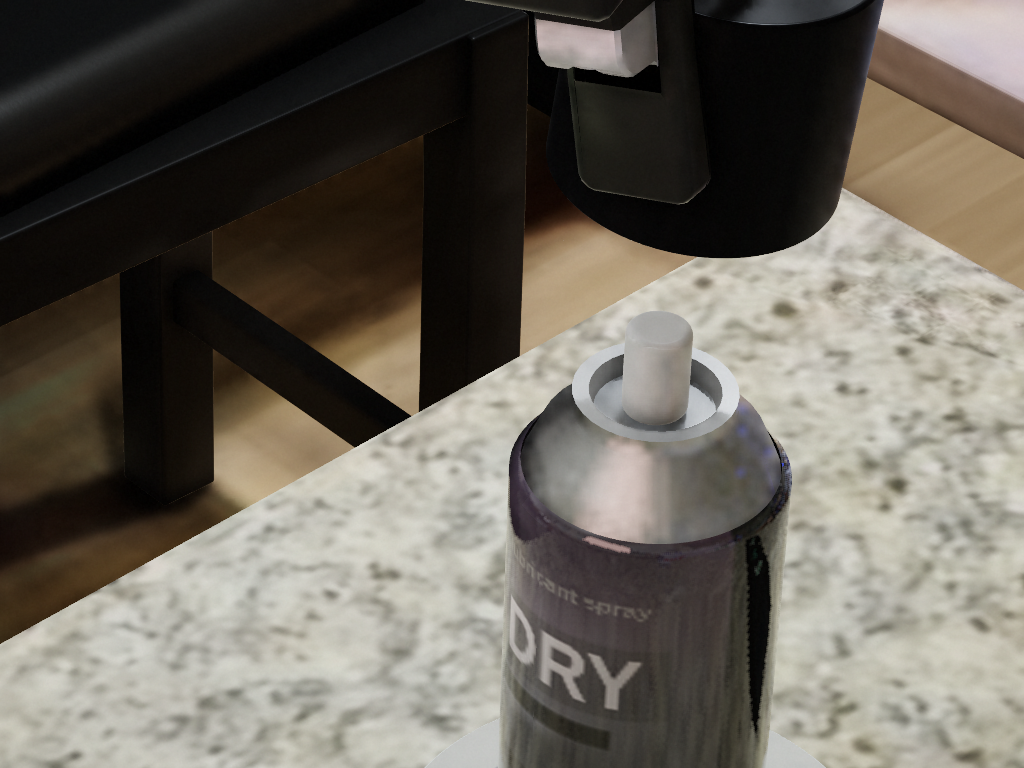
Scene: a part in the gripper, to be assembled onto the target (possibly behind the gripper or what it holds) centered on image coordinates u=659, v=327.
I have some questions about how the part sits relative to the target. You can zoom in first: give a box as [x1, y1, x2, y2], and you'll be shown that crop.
[430, 0, 960, 530]
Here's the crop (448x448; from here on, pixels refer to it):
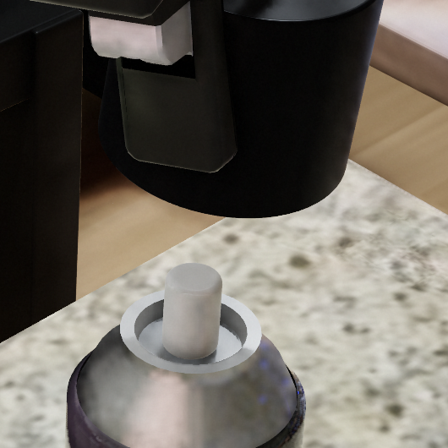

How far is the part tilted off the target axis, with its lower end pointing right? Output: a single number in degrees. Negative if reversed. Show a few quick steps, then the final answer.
Lower end at x=222, y=142
30 mm back along its center line: x=246, y=20
If it were straight, that would be at x=230, y=17
The difference has a component of 15.8 px right
At about 5.05 px/mm, that's 15.8 / 5.05 = 3.1 mm
Its upper end leans asin(3.1 / 30) = 6° that way, so its lower end points left
=> -6

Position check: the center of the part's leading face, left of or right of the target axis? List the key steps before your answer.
Lower end at x=222, y=142, target at x=194, y=276
Gap along the axis ≈ 32.1 mm
Pushed straight on, it lands at x=213, y=269
Its miss has a component of 19.1 px right
Scale that way ≈ 4.79 px/mm
Offset = 19.1 / 4.79 = 4.0 mm
=> Right

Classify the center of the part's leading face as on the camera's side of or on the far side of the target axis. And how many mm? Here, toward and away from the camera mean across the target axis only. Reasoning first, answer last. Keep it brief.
Lower end at x=222, y=142, target at x=194, y=276
Gap along the axis ≈ 32.1 mm
Pushed straight on, it lands at x=213, y=269
Its miss has a component of 8.2 px away from the camera
Scale that way ≈ 2.82 px/mm
Offset = 8.2 / 2.82 = 2.9 mm
=> 2.9 mm to the far side

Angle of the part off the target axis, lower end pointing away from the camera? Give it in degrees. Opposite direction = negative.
+1

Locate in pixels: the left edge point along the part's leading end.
x=97, y=123

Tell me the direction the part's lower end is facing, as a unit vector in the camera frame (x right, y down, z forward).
[-0.13, 0.78, 0.62]

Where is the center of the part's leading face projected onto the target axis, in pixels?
x=202, y=149

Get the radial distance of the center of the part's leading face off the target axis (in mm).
4.9

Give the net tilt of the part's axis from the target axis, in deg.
6
